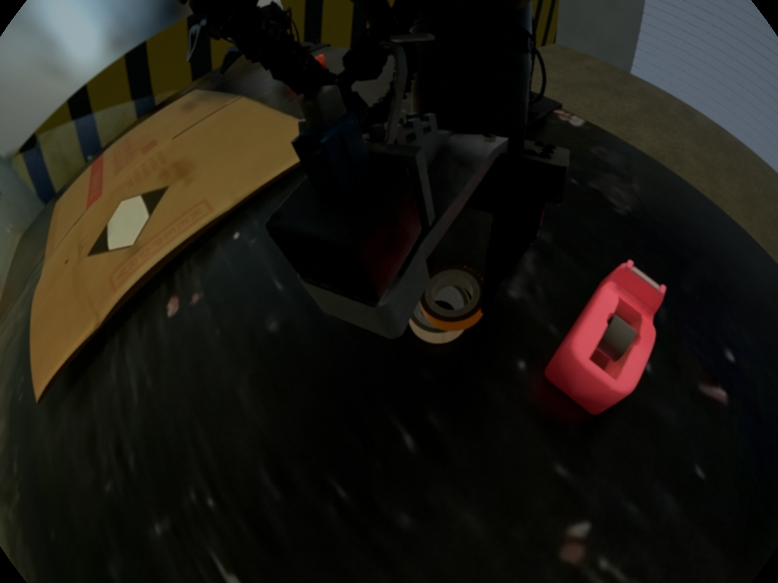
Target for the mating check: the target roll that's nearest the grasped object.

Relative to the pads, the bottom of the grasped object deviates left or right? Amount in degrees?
0°
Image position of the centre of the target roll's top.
(438, 304)
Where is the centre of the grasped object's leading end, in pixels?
(453, 302)
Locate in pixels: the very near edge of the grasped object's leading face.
(452, 331)
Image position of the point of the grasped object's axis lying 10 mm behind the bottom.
(452, 293)
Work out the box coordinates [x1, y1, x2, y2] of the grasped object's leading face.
[421, 275, 485, 331]
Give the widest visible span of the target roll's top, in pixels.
63 px
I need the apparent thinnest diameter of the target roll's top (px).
55 px
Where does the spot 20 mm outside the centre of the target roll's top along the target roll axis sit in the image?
(437, 288)
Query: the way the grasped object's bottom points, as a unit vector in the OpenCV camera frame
[0.22, 0.53, 0.82]
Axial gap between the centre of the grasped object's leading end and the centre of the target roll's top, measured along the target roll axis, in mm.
2.9 mm
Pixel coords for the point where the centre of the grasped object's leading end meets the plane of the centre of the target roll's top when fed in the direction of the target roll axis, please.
(453, 304)
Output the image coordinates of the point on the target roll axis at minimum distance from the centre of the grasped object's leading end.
(438, 302)
